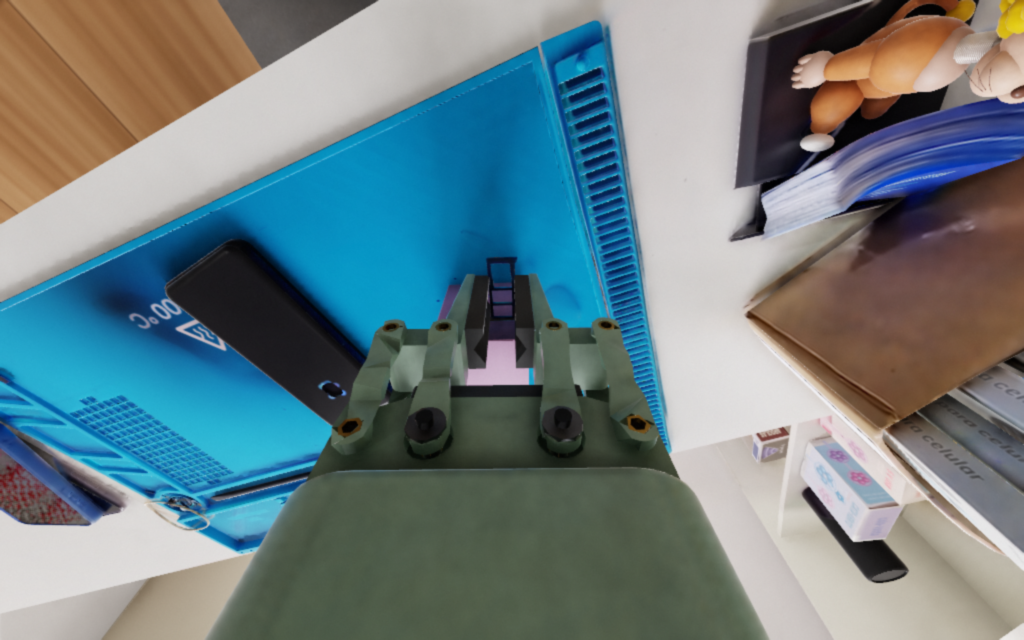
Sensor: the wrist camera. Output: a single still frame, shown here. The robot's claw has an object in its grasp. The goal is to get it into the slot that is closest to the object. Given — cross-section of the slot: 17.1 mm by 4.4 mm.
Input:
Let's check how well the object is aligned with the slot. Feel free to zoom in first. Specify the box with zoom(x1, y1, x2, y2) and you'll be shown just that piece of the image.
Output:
zoom(440, 240, 560, 360)
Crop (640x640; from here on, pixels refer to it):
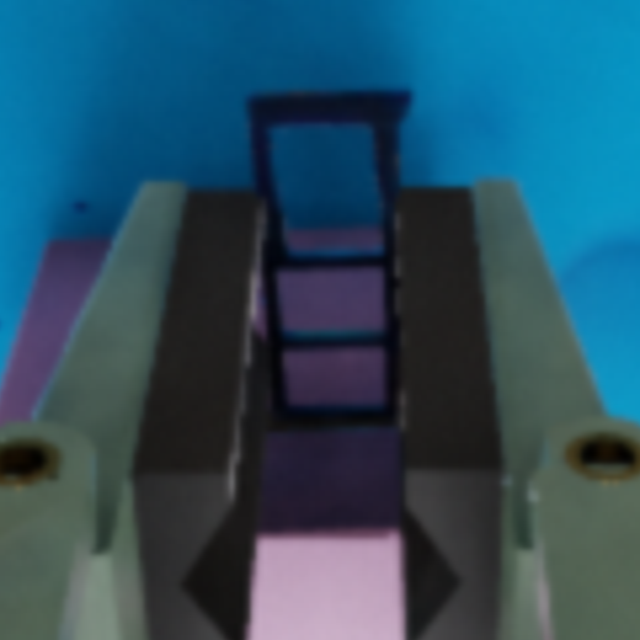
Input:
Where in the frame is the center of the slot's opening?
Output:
(340, 418)
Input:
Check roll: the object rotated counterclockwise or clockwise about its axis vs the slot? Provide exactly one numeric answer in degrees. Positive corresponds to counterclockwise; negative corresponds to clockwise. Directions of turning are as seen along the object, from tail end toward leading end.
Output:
-2
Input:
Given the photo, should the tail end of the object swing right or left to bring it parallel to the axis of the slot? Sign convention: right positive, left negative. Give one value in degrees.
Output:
0
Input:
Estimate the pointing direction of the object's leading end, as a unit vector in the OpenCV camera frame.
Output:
[0.04, 0.80, 0.59]
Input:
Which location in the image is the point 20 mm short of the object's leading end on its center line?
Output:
(327, 255)
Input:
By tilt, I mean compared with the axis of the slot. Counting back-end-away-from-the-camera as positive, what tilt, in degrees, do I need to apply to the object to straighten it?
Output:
4 degrees
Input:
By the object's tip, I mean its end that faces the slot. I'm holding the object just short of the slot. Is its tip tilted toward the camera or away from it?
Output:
Away from the camera.
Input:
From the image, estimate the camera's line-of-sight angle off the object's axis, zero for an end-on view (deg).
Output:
54°
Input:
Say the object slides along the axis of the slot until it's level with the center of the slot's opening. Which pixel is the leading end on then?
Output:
(338, 430)
